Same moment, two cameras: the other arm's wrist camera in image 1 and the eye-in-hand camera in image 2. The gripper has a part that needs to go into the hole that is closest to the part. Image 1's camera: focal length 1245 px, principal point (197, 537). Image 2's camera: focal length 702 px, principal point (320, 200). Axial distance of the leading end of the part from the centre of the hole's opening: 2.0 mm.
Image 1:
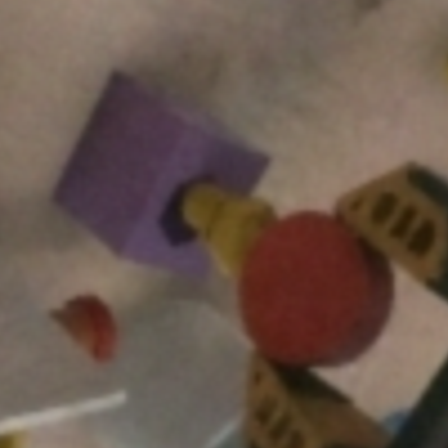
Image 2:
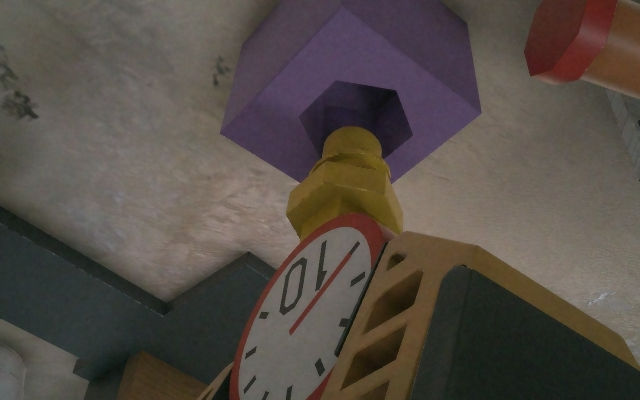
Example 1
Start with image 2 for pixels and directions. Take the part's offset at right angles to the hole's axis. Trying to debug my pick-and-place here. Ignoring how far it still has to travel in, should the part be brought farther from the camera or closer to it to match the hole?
Closer
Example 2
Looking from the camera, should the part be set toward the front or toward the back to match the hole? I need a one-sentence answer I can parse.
It should be set toward the front.
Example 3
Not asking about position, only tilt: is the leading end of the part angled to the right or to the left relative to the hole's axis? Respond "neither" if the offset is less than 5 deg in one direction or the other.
neither
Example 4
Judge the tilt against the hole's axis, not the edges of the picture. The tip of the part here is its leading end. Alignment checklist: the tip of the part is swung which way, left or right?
right
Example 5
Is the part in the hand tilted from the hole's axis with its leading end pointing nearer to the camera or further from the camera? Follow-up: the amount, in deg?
Further, 1 deg
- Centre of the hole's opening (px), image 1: (192, 210)
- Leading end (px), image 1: (197, 200)
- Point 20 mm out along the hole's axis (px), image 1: (228, 239)
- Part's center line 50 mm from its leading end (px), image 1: (295, 275)
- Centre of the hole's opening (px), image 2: (356, 125)
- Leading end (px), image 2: (353, 145)
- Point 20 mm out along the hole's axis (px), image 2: (354, 179)
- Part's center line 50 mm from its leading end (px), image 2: (336, 297)
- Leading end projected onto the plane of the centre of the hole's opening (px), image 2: (353, 140)
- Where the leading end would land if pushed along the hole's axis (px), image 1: (193, 198)
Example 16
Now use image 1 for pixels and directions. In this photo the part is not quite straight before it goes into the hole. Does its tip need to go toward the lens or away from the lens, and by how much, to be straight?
Away from the lens, 3°
